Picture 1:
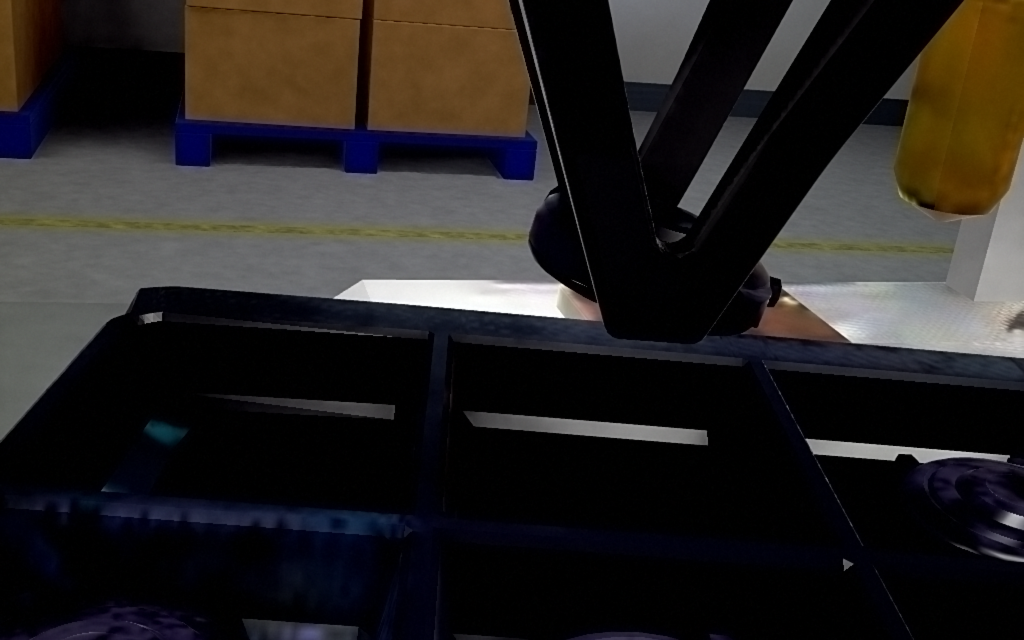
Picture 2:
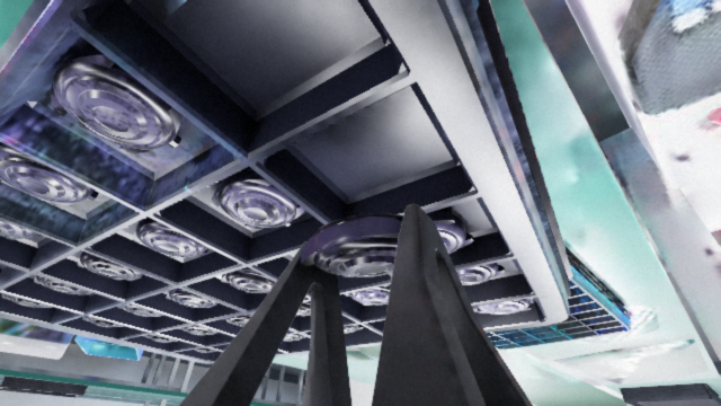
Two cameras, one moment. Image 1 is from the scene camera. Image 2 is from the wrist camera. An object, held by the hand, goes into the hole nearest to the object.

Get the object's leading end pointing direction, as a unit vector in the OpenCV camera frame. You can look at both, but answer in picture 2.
[-0.08, -0.89, 0.45]
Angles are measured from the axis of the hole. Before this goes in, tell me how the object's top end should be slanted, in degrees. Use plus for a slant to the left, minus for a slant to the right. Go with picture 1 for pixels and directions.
+11.2°
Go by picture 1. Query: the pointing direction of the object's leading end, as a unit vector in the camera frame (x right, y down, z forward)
[-0.30, 0.89, 0.34]
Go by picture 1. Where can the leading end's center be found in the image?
(639, 284)
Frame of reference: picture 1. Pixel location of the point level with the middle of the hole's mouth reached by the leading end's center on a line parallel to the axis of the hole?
(618, 425)
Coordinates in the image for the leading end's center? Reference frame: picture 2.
(368, 235)
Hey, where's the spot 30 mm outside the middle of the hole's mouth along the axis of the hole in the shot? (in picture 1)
(642, 261)
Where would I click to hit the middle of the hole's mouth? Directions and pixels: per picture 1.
(617, 424)
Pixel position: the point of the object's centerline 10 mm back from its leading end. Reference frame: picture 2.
(370, 263)
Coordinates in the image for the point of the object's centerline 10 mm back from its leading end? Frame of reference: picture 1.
(660, 228)
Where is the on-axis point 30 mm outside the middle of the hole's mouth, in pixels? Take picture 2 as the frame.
(368, 244)
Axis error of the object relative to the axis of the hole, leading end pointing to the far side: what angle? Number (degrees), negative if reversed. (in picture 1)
-2.6
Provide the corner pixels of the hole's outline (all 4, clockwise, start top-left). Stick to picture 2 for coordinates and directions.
(254, 163), (416, 82), (478, 192), (343, 234)
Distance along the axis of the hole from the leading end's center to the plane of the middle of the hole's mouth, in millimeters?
26.1 mm
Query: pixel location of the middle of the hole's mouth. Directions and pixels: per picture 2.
(370, 178)
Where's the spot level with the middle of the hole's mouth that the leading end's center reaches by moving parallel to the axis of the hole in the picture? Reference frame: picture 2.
(369, 179)
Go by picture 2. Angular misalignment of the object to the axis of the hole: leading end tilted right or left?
left
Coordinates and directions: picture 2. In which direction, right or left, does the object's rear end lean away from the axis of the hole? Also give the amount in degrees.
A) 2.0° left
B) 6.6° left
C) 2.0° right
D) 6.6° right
D
